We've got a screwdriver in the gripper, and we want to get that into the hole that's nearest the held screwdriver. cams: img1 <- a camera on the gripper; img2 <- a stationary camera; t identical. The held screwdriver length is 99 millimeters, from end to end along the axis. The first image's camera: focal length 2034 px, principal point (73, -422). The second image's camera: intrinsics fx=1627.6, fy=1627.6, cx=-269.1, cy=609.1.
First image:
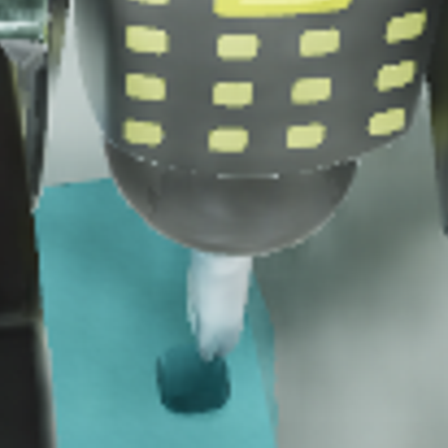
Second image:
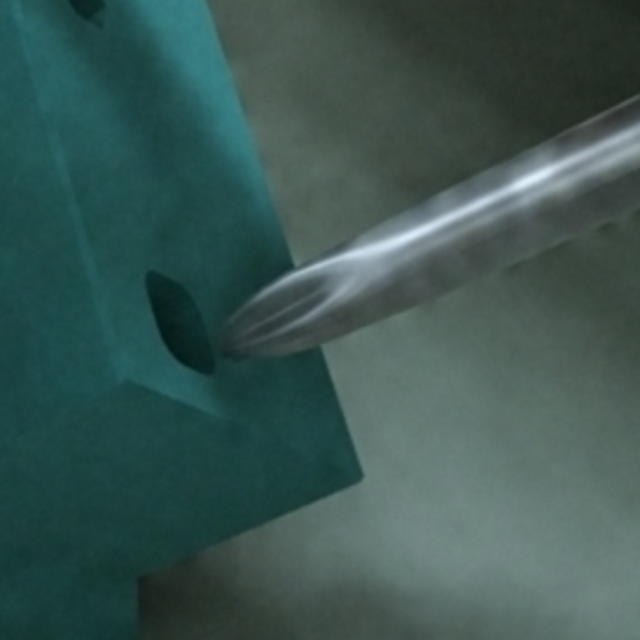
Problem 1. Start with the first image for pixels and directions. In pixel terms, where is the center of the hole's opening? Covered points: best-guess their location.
(192, 378)
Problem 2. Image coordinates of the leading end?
(212, 350)
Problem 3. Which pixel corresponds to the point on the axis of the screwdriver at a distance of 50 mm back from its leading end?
(235, 85)
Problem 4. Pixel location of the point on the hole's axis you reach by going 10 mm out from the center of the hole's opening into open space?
(191, 331)
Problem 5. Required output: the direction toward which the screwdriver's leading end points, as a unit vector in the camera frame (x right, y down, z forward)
[0.00, 0.73, 0.68]
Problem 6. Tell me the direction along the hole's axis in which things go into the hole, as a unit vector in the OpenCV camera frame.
[0.06, 0.75, 0.66]
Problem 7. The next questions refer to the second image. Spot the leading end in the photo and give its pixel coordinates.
(225, 346)
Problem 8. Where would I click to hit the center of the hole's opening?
(180, 323)
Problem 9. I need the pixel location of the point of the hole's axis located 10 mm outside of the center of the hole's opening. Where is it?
(308, 254)
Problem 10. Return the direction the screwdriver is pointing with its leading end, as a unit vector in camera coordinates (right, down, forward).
[-0.68, 0.31, 0.67]
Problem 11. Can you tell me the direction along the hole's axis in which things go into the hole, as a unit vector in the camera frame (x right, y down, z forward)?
[-0.69, 0.35, 0.63]
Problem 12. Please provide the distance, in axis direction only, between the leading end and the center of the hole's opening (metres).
0.002 m
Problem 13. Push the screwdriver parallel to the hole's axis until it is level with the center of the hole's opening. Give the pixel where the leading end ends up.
(202, 358)
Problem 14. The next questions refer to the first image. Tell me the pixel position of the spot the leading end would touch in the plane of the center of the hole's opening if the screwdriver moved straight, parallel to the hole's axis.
(212, 359)
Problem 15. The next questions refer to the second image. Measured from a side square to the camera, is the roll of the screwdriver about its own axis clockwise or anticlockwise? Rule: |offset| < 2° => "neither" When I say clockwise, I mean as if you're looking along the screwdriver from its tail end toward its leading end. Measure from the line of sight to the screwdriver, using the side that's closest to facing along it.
Clockwise
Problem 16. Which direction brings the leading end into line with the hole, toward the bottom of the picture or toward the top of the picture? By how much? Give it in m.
Up, 0.003 m
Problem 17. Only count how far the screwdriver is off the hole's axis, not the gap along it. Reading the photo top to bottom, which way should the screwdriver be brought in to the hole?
Toward the top
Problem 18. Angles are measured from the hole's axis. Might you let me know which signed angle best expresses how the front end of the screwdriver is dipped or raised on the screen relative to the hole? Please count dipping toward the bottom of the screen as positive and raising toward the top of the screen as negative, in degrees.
-2°
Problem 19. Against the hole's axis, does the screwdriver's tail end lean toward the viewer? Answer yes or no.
Yes
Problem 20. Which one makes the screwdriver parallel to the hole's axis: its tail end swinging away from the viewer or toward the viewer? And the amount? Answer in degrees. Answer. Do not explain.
Away, 3°
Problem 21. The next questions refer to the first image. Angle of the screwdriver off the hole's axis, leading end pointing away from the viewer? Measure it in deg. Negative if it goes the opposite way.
1
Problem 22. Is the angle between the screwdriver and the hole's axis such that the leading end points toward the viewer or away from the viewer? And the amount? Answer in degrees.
Away, 1°
